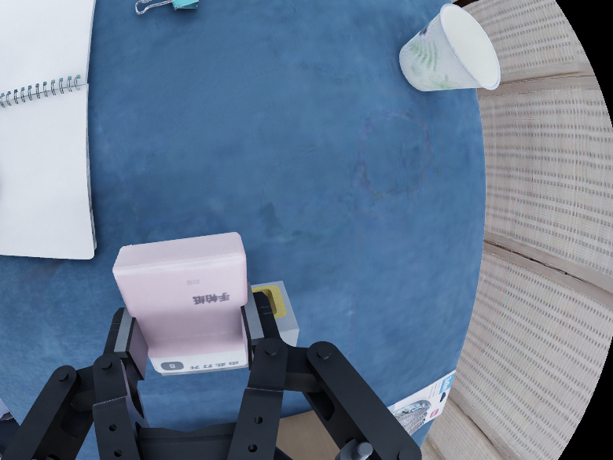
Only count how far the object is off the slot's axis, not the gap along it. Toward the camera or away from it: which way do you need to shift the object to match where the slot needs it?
Away
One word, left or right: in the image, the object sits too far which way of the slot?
left
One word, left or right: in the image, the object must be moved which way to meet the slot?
right
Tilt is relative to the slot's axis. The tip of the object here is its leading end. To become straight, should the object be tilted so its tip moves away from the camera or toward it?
It should be tilted so its tip moves away from the camera.
